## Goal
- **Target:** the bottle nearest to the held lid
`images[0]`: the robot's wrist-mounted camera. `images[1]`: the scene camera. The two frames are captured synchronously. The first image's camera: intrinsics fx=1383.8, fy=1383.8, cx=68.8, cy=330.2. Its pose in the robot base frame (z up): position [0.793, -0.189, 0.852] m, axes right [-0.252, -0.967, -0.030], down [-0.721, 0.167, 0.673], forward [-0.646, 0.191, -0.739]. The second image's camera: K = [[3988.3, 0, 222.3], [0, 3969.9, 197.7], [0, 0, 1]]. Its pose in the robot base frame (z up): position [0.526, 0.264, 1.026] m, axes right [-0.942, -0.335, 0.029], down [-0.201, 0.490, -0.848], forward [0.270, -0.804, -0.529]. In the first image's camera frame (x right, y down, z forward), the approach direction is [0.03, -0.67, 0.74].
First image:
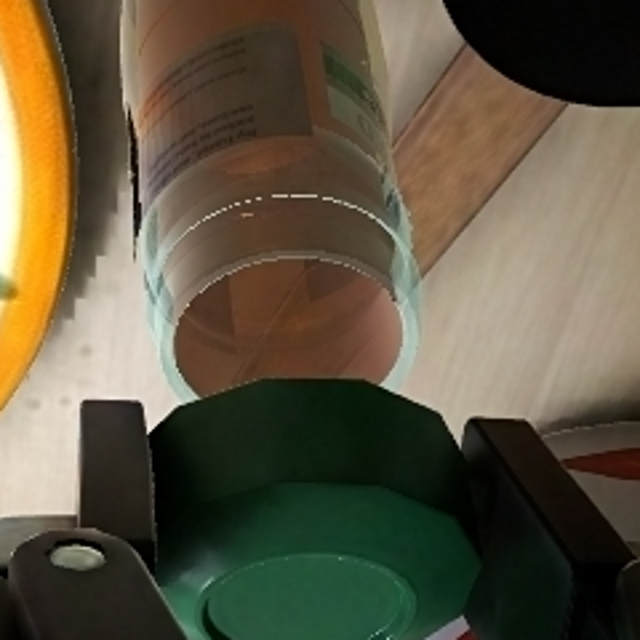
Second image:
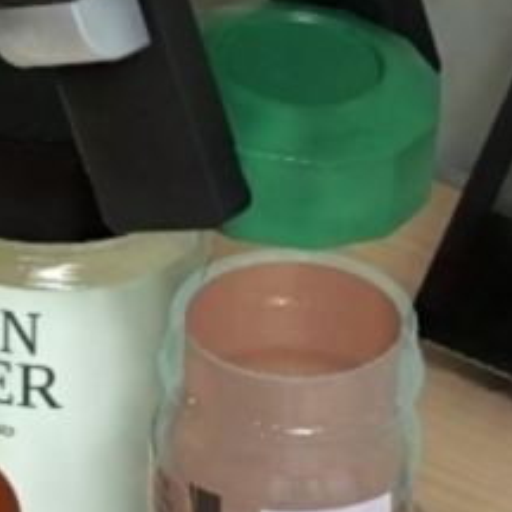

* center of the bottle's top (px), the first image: [288, 349]
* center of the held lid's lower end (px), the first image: [290, 485]
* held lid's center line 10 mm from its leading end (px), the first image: [298, 556]
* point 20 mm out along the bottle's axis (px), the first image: [302, 460]
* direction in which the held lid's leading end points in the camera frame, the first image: [0.02, -0.74, 0.67]
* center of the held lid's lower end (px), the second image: [284, 164]
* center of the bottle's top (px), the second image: [293, 313]
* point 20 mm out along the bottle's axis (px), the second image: [299, 193]
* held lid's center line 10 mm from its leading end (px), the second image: [293, 103]
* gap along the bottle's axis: 25 mm
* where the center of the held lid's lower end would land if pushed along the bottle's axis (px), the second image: [278, 317]
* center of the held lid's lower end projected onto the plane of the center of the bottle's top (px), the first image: [273, 342]
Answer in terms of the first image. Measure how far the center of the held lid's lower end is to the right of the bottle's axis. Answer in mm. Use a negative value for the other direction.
-2
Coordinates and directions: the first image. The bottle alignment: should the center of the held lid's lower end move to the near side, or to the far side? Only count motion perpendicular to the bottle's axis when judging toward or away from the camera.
far side
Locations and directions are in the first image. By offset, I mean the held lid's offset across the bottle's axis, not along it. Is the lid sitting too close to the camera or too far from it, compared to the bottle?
Too close
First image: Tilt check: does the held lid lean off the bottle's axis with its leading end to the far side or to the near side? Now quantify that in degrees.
5° to the near side
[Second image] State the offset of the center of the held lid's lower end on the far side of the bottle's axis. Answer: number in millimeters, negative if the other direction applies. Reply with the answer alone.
-1
